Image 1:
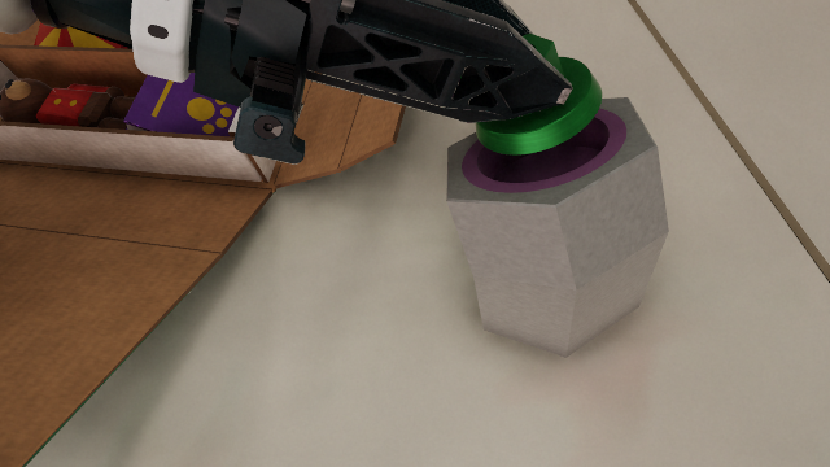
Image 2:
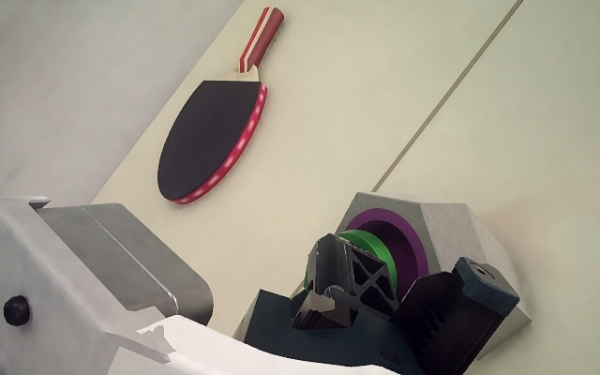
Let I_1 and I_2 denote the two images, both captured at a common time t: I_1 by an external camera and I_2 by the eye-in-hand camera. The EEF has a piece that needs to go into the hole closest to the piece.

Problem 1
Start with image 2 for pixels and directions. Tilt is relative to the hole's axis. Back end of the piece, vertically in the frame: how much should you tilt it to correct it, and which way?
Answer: 3°, down

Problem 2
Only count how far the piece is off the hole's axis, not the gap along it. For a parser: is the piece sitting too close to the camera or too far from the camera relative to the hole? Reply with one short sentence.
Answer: It is too far from the camera.

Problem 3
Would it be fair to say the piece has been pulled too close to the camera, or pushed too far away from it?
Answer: pushed

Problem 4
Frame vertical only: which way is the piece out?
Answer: Toward the bottom

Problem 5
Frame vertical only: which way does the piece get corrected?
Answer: Toward the top

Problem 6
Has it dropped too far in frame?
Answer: Yes

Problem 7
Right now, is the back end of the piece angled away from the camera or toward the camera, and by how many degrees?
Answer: Toward the camera, 12 degrees

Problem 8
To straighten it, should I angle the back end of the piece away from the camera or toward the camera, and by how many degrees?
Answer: Away from the camera, 12 degrees

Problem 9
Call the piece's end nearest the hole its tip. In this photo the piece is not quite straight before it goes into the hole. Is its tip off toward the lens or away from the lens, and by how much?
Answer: Away from the lens, 12°
